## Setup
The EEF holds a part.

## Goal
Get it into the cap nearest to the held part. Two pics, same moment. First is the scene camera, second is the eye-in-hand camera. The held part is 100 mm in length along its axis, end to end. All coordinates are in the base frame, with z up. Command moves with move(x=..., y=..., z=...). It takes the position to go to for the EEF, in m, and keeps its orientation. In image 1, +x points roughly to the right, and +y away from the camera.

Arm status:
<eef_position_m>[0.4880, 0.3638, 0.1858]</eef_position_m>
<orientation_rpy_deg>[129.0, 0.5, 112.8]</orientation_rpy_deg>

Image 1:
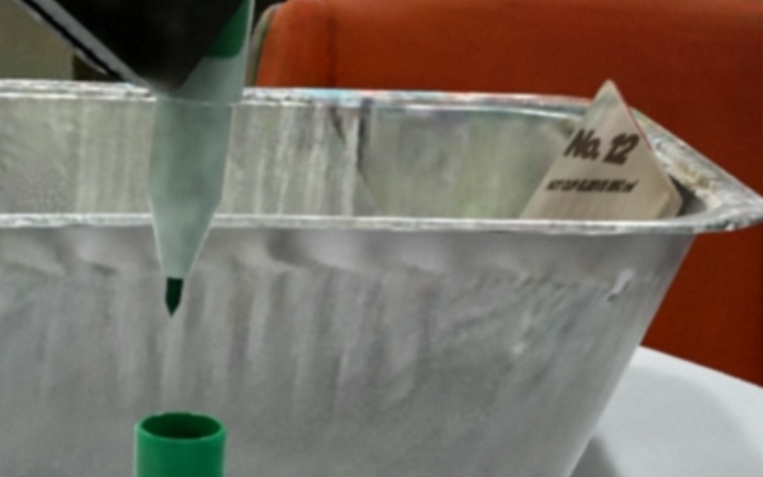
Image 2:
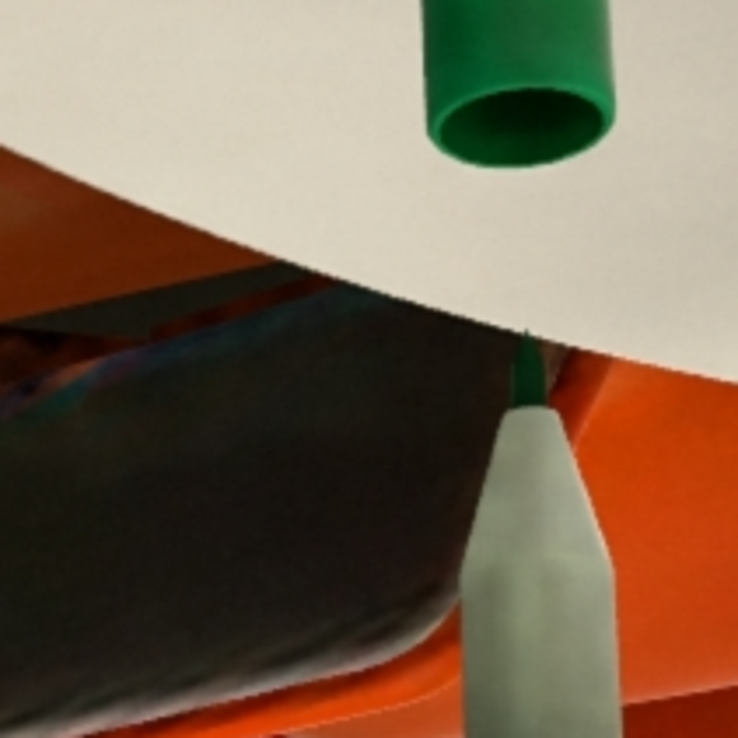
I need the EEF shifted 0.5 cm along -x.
move(x=0.4830, y=0.3638, z=0.1858)

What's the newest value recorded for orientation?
[129.0, 0.5, 112.8]

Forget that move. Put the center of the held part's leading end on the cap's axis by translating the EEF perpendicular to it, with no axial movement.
move(x=0.4895, y=0.3650, z=0.1858)
